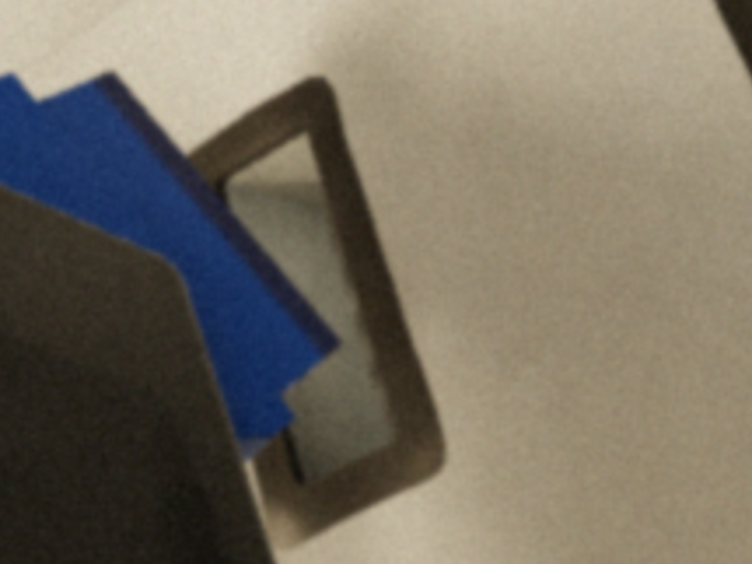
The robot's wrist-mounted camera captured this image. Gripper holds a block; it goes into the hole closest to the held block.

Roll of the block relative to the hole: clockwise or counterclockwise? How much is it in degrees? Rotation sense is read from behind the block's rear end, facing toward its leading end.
Counterclockwise, 11°

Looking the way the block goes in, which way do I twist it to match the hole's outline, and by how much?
Clockwise, 11°

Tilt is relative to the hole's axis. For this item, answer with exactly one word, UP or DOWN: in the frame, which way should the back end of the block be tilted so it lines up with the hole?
UP

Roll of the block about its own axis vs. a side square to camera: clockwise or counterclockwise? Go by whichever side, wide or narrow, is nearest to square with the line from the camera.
Counterclockwise

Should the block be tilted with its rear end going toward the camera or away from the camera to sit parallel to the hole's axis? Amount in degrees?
Away, 16°

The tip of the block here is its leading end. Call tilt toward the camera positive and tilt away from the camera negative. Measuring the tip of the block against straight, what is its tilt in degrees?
-16°

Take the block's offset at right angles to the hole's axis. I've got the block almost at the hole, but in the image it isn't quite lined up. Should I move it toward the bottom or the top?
bottom

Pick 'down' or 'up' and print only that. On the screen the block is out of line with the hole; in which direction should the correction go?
down

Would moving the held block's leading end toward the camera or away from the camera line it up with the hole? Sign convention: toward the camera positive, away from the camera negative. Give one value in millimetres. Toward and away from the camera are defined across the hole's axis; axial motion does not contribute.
-2

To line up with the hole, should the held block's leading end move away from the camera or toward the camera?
Away

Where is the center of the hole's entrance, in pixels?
(300, 301)

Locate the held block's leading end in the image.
(187, 240)

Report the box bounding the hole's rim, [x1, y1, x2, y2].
[212, 122, 400, 491]

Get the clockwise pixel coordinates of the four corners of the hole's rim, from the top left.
(212, 178), (305, 122), (400, 439), (295, 491)

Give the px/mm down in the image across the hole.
17.8

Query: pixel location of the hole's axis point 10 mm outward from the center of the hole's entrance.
(187, 274)

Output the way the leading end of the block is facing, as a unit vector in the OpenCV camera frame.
[0.51, -0.13, 0.85]

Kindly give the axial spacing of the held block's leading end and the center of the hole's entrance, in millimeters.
13 mm

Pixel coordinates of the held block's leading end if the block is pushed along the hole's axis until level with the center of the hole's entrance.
(334, 277)
